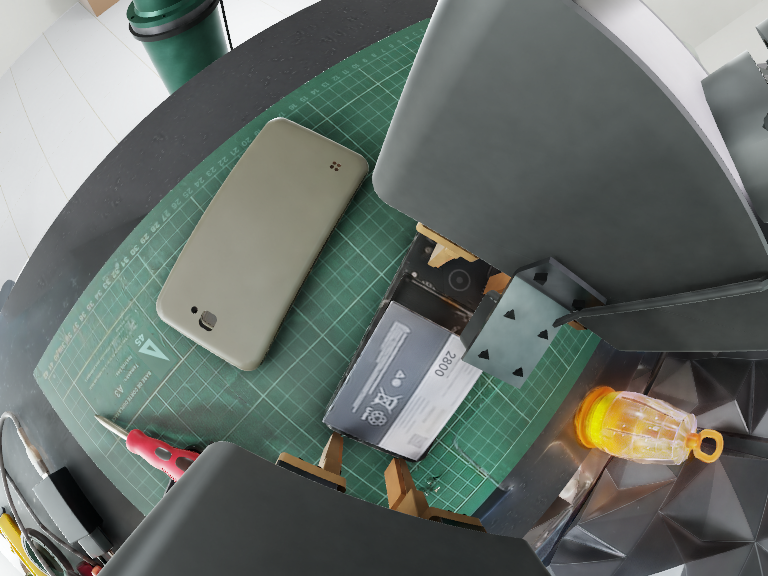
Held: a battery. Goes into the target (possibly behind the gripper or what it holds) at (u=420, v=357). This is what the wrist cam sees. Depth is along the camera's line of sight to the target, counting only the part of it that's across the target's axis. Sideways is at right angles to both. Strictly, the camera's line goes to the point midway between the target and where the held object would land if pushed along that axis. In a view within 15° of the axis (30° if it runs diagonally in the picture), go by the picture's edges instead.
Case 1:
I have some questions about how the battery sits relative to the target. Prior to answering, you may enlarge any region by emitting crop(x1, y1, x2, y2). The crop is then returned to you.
crop(210, 150, 560, 500)
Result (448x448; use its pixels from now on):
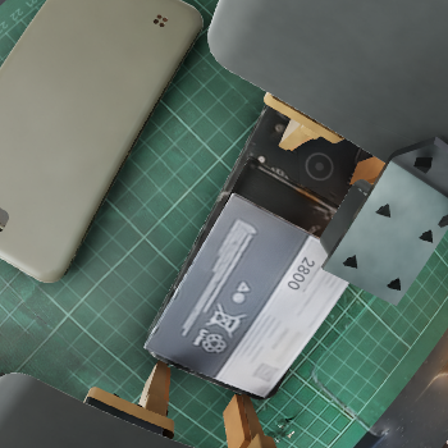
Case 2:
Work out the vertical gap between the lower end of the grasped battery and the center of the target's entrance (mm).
18
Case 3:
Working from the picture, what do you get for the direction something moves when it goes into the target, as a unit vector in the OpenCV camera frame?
[-0.19, 0.11, 0.98]
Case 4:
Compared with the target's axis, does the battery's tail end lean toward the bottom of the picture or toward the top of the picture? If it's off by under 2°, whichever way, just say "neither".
Down
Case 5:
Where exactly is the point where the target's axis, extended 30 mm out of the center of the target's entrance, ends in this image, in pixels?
(292, 273)
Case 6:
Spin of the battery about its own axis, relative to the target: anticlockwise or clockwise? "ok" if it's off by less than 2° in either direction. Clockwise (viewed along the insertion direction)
ok
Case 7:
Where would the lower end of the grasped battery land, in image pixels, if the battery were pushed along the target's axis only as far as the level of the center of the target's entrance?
(240, 298)
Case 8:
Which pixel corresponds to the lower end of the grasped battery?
(250, 306)
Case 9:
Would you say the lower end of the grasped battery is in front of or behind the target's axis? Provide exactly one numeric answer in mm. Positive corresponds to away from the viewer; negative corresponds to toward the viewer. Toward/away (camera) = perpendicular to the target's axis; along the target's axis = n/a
-5
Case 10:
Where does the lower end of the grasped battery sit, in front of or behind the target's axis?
In front
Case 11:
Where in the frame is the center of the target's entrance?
(269, 265)
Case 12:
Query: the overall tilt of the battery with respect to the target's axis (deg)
20
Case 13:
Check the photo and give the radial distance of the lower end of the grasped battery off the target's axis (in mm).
20
